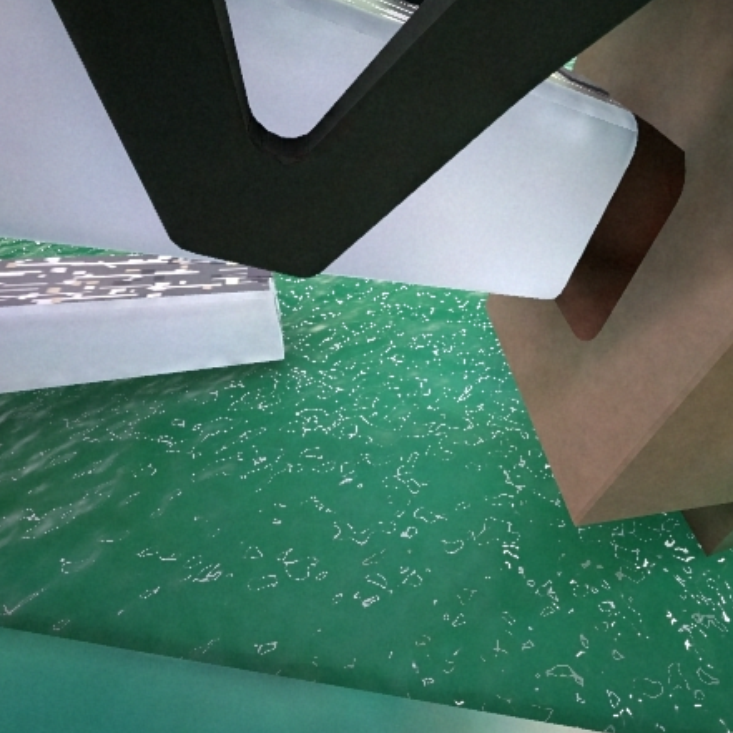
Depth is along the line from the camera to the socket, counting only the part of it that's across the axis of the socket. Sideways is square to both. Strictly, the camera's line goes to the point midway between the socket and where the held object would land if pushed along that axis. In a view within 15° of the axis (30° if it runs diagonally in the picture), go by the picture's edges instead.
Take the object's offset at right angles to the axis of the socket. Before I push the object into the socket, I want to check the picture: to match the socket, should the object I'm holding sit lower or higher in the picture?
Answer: lower
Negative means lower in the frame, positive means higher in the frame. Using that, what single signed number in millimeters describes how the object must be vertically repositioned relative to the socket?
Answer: -4.1 mm
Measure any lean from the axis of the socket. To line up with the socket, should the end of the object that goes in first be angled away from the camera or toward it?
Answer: toward
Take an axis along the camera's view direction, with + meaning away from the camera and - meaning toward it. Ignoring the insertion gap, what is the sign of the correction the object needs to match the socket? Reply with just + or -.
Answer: -
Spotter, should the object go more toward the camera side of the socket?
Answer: Yes
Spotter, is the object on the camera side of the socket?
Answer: No
